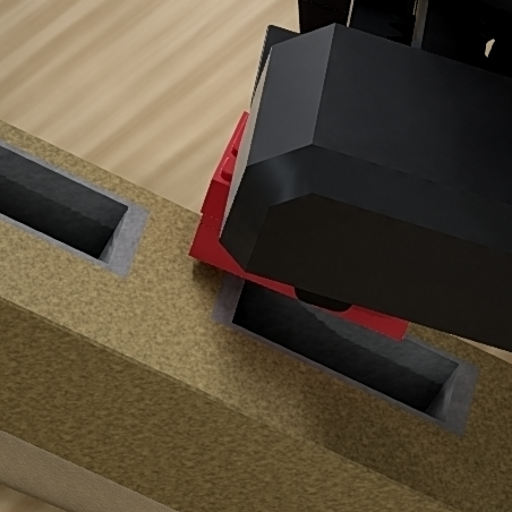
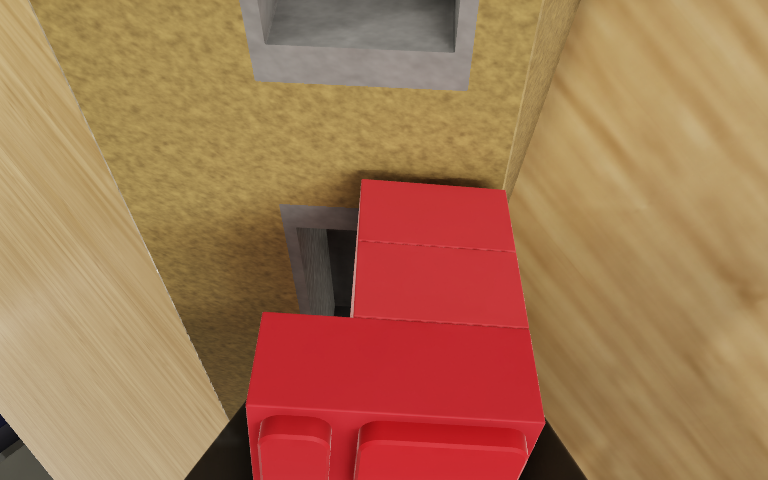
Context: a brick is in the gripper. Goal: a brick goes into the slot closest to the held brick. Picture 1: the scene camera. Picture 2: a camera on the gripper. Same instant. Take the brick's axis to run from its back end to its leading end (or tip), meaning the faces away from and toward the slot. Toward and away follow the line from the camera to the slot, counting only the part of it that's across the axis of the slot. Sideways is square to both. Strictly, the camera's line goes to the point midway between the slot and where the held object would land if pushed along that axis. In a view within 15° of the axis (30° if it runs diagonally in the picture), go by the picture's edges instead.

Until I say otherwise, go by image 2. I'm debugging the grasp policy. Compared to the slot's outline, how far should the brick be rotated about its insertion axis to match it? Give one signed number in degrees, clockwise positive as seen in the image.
-5°
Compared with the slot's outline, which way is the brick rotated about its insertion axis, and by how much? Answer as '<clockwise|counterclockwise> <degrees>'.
clockwise 5
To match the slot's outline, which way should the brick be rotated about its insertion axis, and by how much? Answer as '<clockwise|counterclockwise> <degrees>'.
counterclockwise 5
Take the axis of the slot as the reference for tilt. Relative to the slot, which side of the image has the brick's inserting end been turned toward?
Left
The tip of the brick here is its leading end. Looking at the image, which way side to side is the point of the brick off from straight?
Left
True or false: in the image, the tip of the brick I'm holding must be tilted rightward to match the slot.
True
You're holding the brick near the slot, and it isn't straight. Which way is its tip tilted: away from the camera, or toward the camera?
away
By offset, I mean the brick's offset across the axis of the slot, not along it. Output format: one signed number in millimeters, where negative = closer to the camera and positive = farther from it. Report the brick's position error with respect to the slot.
-14.7
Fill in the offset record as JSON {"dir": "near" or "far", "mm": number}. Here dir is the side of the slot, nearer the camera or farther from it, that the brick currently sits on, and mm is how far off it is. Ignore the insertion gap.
{"dir": "near", "mm": 14.7}
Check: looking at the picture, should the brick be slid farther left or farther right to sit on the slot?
Farther left
